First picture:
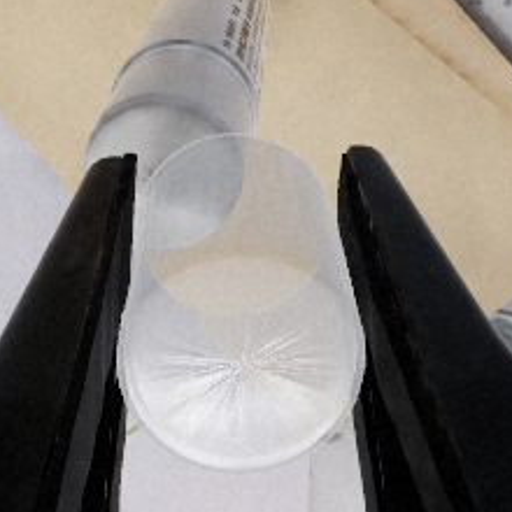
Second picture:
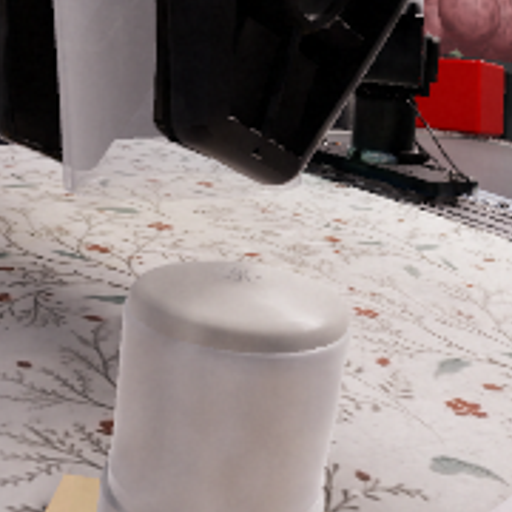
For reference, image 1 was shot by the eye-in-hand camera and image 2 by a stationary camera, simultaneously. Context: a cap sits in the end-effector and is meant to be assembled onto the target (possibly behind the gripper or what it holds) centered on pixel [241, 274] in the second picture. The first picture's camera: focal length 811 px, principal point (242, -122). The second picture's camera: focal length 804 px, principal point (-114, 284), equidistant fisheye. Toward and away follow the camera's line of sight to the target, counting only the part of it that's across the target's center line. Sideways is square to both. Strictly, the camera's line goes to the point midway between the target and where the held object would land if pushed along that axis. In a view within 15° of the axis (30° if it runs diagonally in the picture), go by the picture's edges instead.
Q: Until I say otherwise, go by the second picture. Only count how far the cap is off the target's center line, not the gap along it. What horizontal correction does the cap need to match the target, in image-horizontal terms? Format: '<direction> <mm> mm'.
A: right 6.9 mm
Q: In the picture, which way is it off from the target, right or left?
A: left
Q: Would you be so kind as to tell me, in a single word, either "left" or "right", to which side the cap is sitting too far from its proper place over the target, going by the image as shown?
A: left
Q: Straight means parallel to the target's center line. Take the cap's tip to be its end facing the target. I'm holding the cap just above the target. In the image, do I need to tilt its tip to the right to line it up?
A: No
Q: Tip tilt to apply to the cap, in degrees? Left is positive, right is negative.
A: +5°
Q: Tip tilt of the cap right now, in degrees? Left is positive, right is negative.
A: -5°
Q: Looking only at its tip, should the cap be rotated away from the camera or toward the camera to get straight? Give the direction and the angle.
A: Away from the camera, 4°
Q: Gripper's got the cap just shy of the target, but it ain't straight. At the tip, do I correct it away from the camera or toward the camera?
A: Away
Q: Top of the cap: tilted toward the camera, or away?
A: Away
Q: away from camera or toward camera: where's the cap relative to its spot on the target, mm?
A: away from camera, 9.1 mm
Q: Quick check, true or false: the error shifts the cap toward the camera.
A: False
